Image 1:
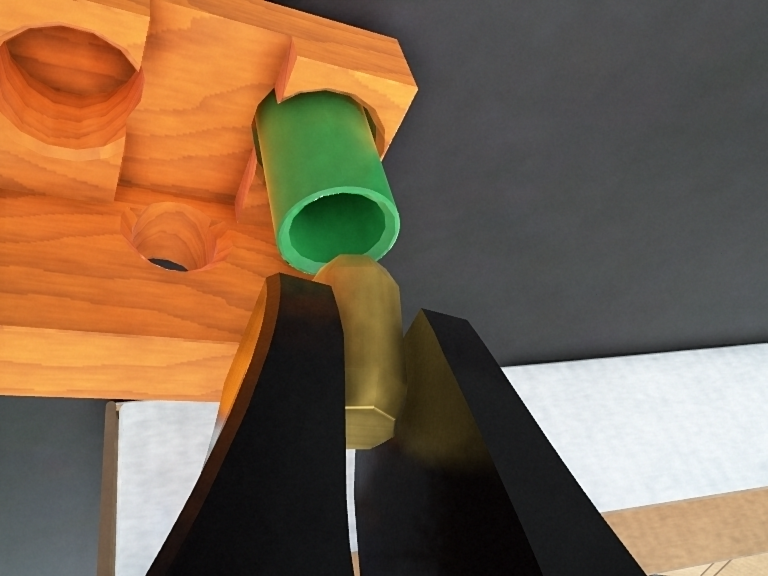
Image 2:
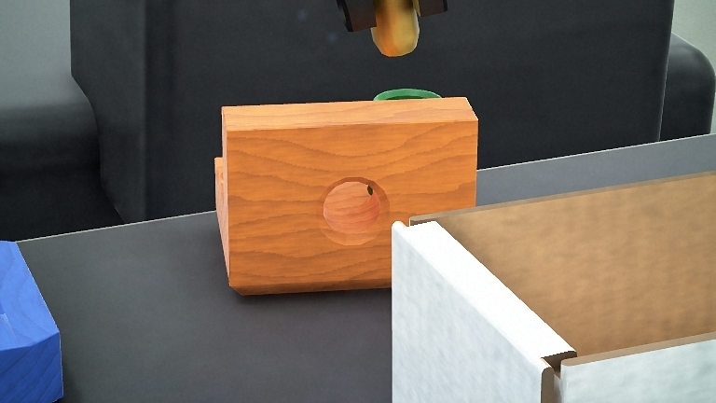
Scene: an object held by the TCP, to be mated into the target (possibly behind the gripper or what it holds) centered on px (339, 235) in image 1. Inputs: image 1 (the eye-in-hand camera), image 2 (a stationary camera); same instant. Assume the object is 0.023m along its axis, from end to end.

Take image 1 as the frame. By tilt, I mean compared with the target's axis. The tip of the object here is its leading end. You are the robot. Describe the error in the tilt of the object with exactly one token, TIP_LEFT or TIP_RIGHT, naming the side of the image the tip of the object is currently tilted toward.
TIP_RIGHT

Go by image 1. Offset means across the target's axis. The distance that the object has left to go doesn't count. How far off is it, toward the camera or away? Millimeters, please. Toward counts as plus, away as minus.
+4.6 mm

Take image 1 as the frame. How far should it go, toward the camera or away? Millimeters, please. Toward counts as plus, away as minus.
-4.6 mm

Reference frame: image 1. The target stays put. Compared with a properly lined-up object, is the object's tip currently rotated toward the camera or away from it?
The tip is rotated 6° away from the camera.

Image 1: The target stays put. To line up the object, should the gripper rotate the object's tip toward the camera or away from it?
Rotate the tip 6° toward the camera.
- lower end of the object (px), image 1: (352, 276)
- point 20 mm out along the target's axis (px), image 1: (367, 348)
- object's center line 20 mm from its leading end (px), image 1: (355, 406)
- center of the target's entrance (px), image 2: (408, 100)
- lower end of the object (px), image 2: (399, 50)
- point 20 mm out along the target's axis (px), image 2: (410, 24)
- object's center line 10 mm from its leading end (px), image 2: (392, 13)
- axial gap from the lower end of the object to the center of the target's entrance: 11.9 mm
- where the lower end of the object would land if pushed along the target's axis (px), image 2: (398, 95)
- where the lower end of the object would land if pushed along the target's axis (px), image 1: (336, 212)
